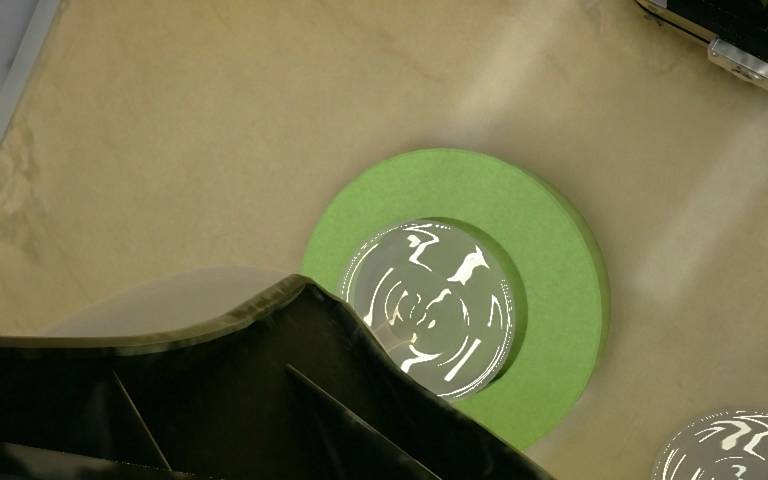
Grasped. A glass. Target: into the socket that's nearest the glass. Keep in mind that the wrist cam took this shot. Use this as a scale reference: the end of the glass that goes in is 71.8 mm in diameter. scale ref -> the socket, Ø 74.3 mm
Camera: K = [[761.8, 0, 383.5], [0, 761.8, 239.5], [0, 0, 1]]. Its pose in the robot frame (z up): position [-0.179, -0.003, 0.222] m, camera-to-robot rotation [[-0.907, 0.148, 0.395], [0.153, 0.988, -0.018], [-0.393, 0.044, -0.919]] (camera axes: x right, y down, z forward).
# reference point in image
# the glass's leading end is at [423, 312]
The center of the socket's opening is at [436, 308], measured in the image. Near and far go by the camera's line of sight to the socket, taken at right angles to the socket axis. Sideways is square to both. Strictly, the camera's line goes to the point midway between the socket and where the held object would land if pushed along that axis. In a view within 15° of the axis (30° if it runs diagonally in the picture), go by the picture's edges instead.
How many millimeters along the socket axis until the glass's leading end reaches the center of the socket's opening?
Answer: 16.4 mm
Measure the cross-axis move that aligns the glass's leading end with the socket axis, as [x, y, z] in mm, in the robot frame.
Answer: [0.2, 0.6, 0.0]
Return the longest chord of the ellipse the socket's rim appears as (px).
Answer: 185 px
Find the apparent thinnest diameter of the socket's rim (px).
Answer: 171 px
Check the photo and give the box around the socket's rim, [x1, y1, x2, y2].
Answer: [354, 216, 527, 399]
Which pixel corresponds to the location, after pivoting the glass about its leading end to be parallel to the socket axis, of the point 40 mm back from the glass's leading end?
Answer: [382, 327]
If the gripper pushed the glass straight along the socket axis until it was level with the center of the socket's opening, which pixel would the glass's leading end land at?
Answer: [437, 306]
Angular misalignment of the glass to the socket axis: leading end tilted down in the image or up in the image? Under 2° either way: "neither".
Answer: Up
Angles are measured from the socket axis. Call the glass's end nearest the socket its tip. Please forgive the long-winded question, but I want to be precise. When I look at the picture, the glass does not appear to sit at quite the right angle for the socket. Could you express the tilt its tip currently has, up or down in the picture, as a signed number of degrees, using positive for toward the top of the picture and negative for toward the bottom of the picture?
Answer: +5°
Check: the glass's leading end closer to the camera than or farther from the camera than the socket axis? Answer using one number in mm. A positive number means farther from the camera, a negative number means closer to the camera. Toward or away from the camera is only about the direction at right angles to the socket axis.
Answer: -0.3
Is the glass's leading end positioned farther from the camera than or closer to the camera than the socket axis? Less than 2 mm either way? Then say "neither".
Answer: neither
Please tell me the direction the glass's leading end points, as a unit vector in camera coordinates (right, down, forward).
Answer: [0.35, -0.12, 0.93]
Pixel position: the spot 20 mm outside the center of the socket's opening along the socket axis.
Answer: [419, 315]
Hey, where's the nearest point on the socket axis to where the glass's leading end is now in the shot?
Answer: [422, 313]
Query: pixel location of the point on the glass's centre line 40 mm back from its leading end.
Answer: [387, 336]
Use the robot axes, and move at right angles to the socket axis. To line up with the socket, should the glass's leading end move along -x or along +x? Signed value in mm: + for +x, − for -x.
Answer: 0.2
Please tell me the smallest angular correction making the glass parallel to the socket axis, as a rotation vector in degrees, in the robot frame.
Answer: [5, 2, 0]
